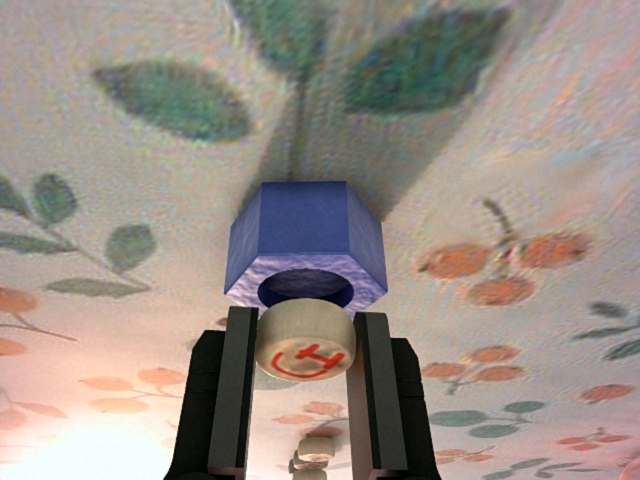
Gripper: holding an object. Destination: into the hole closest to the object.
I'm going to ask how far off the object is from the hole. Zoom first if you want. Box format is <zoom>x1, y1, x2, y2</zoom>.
<zoom>200, 220, 380, 400</zoom>
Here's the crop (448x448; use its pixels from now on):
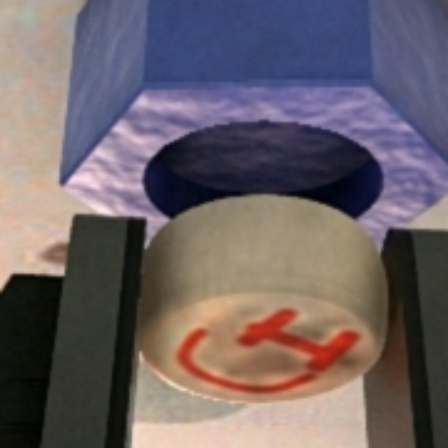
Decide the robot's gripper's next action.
Tilt the object's tail end 6.3° away from the camera, pivoting on its leading end. Shift the object 4.5 mm away from the camera. Then guide it straight in.
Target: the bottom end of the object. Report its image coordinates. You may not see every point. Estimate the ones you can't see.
[261, 258]
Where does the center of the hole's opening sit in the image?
[263, 185]
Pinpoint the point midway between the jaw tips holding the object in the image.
[261, 333]
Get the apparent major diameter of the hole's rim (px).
241
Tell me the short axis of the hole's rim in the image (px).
119
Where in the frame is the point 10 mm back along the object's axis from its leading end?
[262, 350]
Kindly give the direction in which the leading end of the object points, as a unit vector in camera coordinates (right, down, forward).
[-0.03, -0.75, 0.67]
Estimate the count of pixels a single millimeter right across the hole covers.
9.4
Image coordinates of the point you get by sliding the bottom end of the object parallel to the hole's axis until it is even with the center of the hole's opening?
[262, 163]
